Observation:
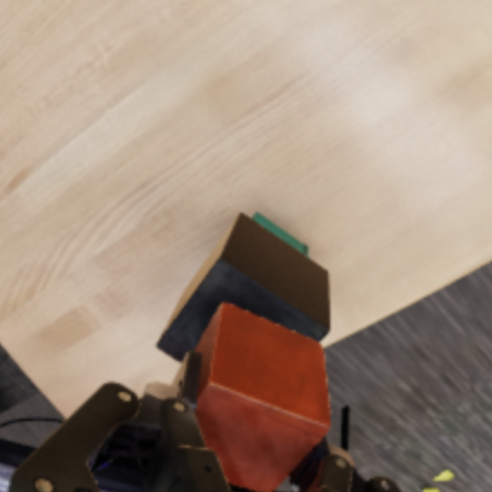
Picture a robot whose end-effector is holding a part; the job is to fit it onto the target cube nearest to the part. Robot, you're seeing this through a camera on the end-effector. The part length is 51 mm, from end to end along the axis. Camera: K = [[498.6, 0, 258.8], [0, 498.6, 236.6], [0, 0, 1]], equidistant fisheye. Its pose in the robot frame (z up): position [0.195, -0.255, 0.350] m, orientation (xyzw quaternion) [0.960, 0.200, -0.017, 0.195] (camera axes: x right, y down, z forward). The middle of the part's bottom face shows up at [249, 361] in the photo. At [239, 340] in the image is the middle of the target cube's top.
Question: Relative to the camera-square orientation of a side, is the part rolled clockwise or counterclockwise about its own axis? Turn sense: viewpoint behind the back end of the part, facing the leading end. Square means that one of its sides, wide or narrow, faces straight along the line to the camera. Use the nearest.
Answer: clockwise

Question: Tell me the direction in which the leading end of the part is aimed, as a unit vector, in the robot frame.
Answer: [-0.10, 0.03, -0.99]

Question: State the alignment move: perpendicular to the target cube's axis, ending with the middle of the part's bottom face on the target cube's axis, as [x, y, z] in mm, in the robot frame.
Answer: [-5.6, -8.9, 0.0]

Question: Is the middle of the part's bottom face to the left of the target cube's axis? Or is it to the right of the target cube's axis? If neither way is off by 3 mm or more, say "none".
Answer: right

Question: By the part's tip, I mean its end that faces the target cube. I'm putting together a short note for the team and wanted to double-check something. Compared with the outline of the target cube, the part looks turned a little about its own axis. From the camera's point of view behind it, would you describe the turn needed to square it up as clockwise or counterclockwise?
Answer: Clockwise

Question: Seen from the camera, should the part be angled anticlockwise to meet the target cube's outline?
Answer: No

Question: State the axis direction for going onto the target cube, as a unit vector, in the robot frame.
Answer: [0.00, 0.00, -1.00]

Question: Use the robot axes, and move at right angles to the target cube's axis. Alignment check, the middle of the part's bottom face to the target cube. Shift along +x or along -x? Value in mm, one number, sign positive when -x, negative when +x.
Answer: 5.6

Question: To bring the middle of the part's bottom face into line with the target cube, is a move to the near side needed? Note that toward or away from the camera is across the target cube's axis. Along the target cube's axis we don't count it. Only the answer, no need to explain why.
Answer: no

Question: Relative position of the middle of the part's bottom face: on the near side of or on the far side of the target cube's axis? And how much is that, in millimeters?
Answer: near side, 7.8 mm

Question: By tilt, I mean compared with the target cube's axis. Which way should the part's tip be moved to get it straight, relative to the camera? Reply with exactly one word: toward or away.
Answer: away

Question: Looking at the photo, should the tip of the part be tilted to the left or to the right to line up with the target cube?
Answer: To the right.

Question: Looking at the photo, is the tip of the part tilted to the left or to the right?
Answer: To the left.
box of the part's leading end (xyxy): [179, 299, 324, 412]
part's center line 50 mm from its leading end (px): [243, 444]
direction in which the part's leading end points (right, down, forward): [0.03, -0.43, 0.90]
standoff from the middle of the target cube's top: 25.5 mm
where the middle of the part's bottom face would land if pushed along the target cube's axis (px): [255, 331]
